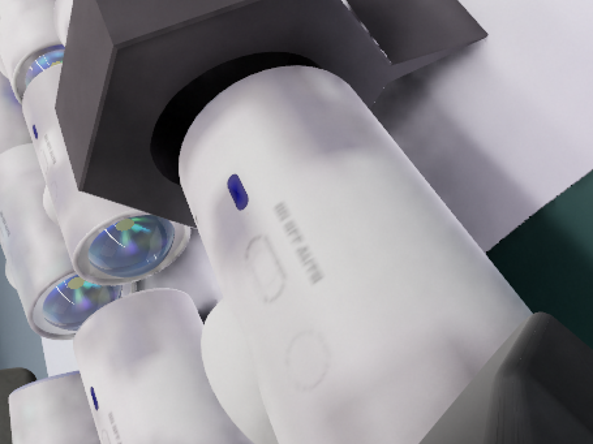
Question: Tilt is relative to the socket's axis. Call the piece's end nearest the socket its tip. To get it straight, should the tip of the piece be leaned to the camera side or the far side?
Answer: Lean it 10.8° to the camera side.

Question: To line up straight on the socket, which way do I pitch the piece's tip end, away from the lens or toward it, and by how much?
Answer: Toward the lens, 10.8°

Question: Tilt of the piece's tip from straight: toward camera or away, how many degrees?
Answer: Away, 10.8°

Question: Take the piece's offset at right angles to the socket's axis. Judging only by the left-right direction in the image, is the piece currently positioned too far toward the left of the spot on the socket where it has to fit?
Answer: No
